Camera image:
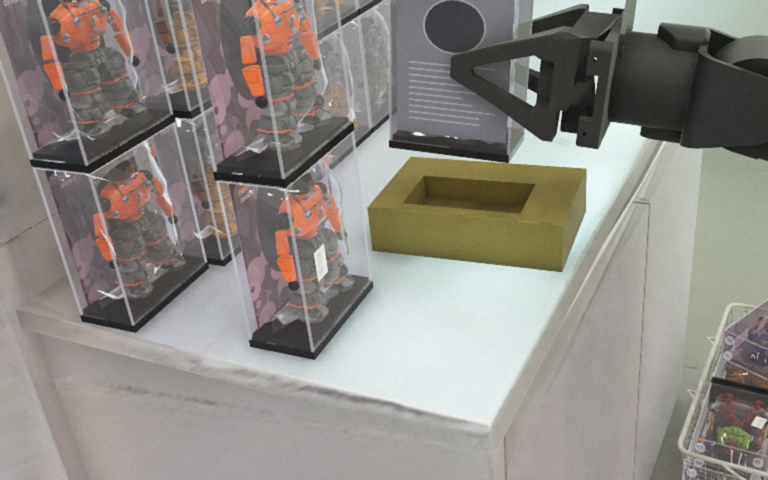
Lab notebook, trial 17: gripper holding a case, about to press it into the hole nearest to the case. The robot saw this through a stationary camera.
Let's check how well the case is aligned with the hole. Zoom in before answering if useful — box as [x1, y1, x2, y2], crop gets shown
[310, 10, 590, 290]
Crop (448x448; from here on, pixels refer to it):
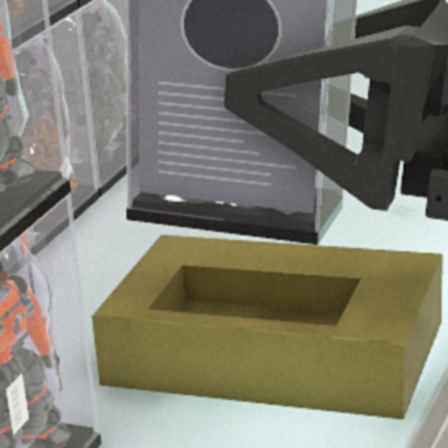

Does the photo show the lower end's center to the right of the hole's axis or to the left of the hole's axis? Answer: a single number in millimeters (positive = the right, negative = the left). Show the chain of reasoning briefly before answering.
Lower end at (235, 214), hole at (254, 293)
Gap along the axis ≈ 37.1 mm
Pushed straight in, it lands at (240, 290)
Its miss has a component of 14.6 px to the left
Scale that way ≈ 2.24 px/mm
Offset = 14.6 / 2.24 = 6.5 mm
Answer: -6.5

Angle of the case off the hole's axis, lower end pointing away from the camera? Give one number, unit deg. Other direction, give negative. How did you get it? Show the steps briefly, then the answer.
Lower end at (235, 214)
50 mm back along its center line: (239, 102)
If it were straight, that would be at (228, 103)
The difference has a component of 1.3 px further from the camera
At about 0.75 px/mm, that's 1.3 / 0.75 = 1.7 mm
Its top leans asin(1.7 / 50) = 2° that way, so its lower end points nearer to the camera
Answer: -2

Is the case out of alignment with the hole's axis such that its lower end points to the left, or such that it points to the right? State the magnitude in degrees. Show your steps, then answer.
Lower end at (235, 214)
50 mm back along its center line: (239, 102)
If it were straight, that would be at (228, 103)
The difference has a component of 10.4 px to the right
At about 2.39 px/mm, that's 10.4 / 2.39 = 4.4 mm
Its top leans asin(4.4 / 50) = 5° that way, so its lower end points to the left
Answer: 5° left

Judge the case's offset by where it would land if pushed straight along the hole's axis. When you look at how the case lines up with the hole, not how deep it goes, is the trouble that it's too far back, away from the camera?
Yes

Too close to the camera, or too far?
Too far.

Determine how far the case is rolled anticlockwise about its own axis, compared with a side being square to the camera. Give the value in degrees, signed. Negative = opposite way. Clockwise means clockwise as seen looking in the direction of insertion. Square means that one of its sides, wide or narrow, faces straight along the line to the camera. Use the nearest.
-16
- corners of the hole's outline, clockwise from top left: (182, 265), (361, 278), (336, 326), (147, 309)
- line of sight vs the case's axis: 69°
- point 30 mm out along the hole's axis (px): (251, 232)
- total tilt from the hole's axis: 5°
